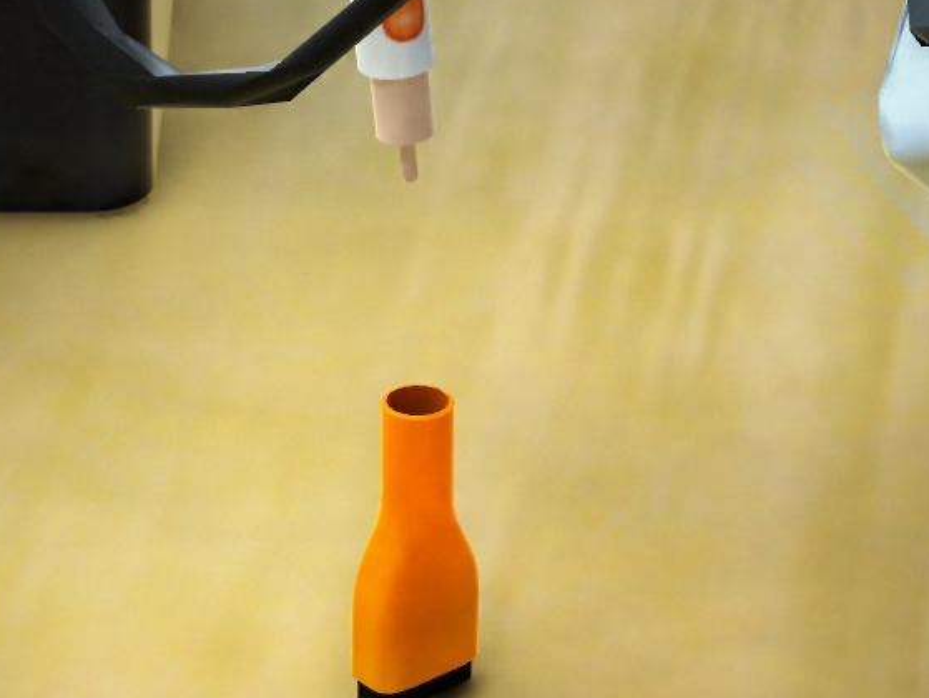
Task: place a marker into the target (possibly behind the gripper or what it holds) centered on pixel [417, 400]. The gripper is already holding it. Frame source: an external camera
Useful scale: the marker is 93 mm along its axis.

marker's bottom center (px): (410, 182)
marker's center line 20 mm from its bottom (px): (397, 47)
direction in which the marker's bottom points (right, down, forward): [0.09, 0.88, 0.46]
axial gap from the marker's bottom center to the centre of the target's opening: 35.3 mm
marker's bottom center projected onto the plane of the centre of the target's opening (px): (408, 410)
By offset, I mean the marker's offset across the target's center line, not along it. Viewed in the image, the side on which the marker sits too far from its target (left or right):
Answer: Left
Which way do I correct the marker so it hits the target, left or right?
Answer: right
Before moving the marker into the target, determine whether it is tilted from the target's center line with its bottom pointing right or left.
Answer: right
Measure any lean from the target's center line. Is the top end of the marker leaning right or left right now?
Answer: Left
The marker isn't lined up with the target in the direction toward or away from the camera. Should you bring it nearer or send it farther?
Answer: Farther
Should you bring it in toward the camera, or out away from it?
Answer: Out away from it
